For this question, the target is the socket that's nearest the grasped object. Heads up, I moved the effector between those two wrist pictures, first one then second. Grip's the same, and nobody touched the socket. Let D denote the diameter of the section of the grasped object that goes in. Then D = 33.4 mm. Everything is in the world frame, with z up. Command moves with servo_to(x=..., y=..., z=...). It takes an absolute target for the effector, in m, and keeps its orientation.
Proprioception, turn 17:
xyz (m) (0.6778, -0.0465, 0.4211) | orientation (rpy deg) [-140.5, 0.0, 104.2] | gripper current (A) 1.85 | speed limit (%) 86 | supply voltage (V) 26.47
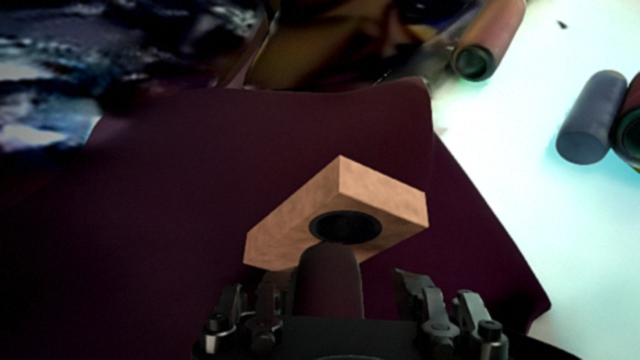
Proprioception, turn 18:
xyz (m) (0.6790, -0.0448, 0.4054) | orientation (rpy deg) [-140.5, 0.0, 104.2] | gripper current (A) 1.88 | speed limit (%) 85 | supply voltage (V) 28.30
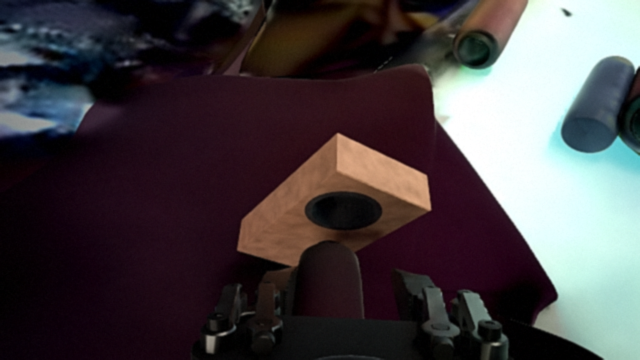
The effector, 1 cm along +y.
servo_to(x=0.6790, y=-0.0348, z=0.4054)
